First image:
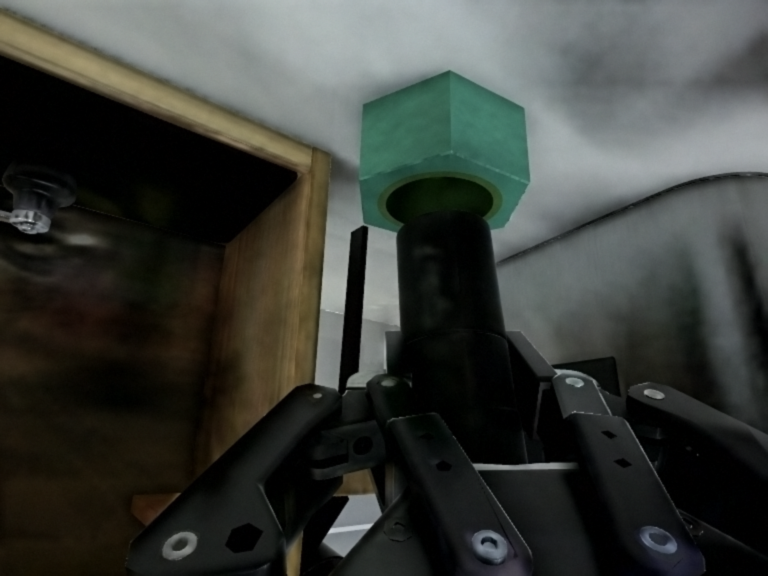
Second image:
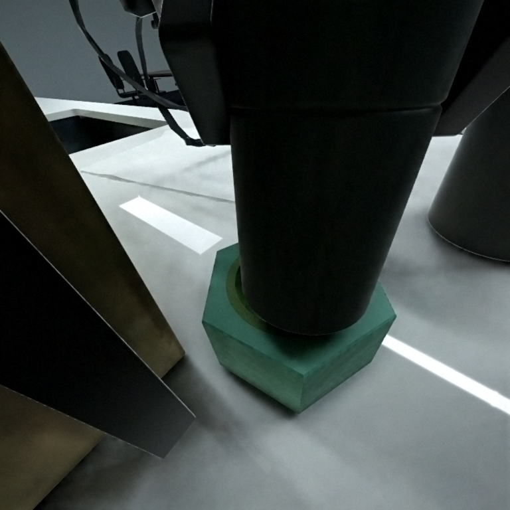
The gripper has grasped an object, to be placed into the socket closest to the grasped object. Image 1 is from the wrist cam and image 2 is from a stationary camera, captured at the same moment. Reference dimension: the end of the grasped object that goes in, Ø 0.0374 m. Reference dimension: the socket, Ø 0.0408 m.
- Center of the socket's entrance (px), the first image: (438, 206)
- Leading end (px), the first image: (442, 235)
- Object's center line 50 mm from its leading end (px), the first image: (454, 357)
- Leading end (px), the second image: (302, 283)
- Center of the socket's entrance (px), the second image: (290, 276)
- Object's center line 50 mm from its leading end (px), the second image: (328, 80)
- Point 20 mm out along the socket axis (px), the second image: (291, 232)
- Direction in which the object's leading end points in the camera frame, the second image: [0.03, 0.81, 0.58]
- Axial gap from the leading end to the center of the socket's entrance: 8 mm
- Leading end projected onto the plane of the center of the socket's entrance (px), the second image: (301, 299)
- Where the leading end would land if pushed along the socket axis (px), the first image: (442, 218)
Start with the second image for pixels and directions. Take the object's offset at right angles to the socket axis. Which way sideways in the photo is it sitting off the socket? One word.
right
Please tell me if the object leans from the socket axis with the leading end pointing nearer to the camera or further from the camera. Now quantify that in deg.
Nearer, 7 degrees
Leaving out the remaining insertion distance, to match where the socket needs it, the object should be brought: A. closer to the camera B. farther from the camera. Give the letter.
B
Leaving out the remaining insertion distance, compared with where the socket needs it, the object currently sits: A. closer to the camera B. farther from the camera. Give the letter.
A
